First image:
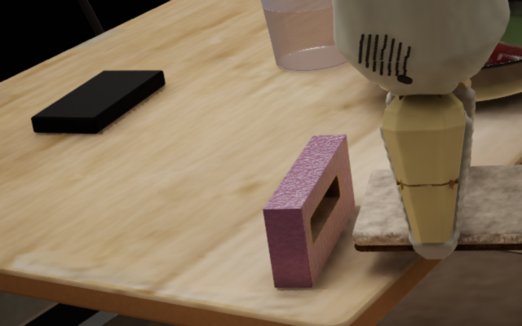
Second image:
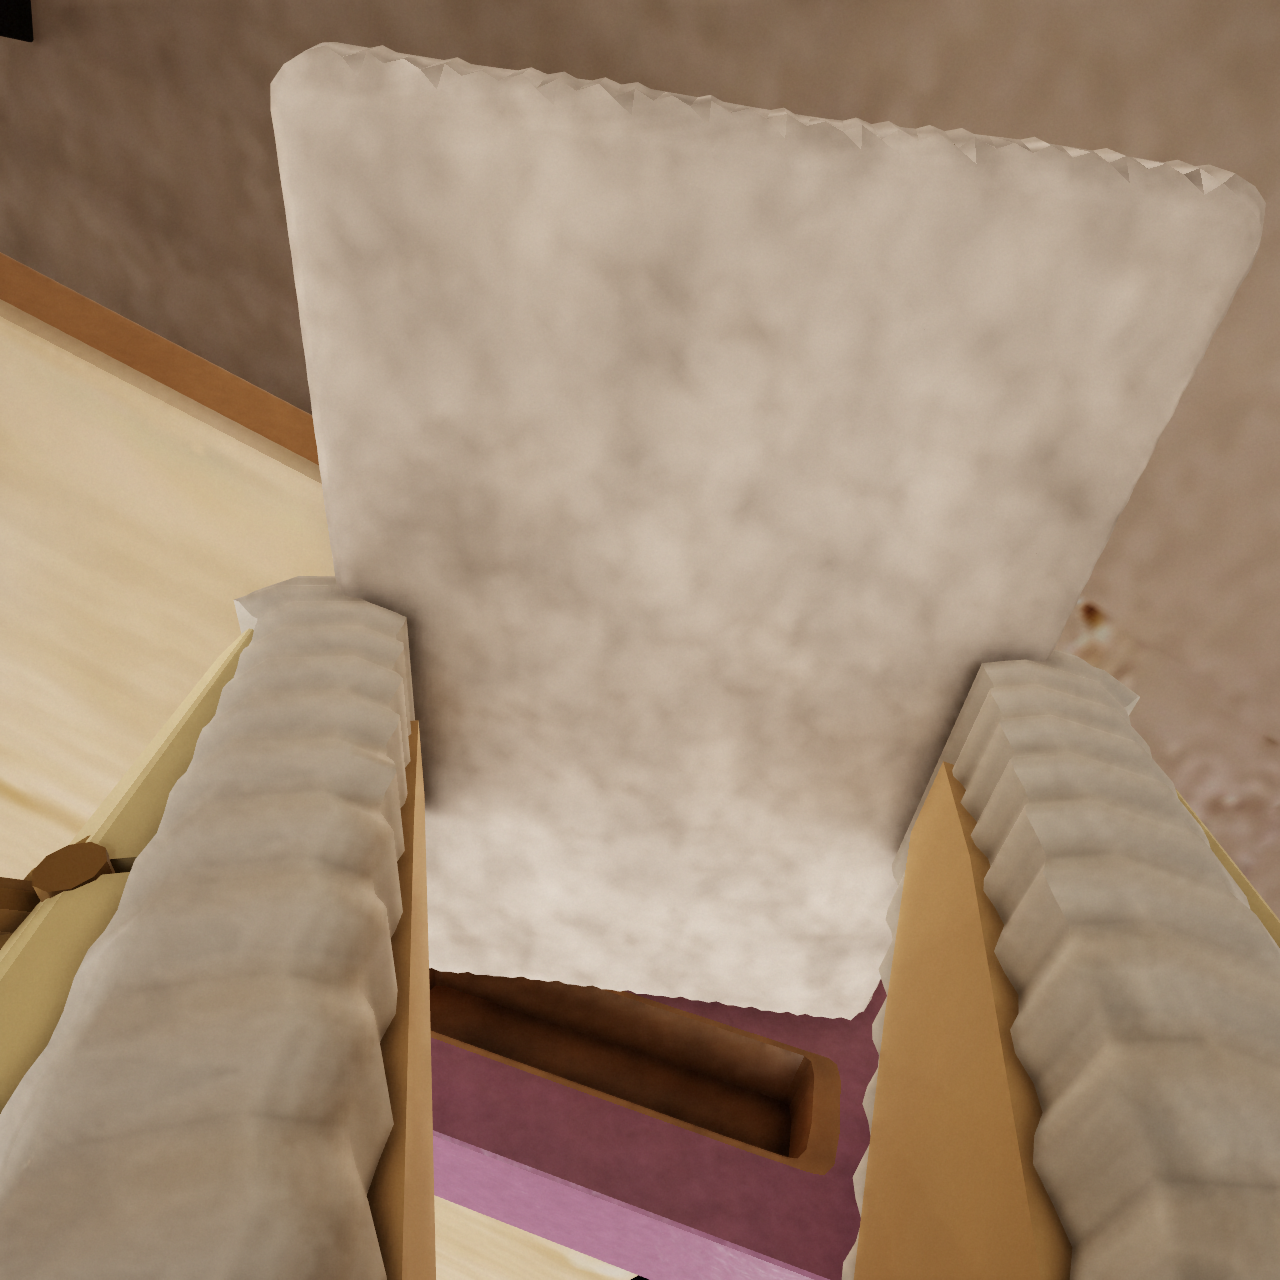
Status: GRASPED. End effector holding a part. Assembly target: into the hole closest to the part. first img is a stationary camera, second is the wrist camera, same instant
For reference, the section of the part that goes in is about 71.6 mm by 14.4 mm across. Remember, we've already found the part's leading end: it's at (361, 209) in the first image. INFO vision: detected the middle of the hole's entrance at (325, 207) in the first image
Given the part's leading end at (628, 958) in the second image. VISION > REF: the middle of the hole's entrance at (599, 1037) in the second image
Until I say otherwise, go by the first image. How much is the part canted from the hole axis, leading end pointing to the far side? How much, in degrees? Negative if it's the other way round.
-1
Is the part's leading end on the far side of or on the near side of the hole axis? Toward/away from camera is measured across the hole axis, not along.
near side
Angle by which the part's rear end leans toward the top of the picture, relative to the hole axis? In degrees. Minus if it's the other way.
0
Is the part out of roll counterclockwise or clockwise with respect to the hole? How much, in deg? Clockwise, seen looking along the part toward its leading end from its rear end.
12° counterclockwise
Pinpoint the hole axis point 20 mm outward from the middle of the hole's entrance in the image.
(356, 207)
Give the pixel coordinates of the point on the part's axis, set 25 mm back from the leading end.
(401, 208)
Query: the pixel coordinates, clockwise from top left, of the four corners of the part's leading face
(369, 169), (372, 186), (353, 251), (350, 233)
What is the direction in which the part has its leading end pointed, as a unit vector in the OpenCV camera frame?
[-0.95, 0.03, 0.30]
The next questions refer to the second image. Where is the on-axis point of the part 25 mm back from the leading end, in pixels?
(647, 848)
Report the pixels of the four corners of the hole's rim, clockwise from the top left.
(429, 932), (815, 1059), (809, 1166), (380, 1014)
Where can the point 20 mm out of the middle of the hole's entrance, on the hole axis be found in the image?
(610, 970)
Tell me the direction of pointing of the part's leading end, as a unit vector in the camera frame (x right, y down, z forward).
[-0.11, 0.84, 0.54]
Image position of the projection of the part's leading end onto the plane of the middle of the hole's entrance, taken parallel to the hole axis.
(613, 1038)
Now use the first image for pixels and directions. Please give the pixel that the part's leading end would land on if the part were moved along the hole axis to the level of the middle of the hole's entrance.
(324, 210)
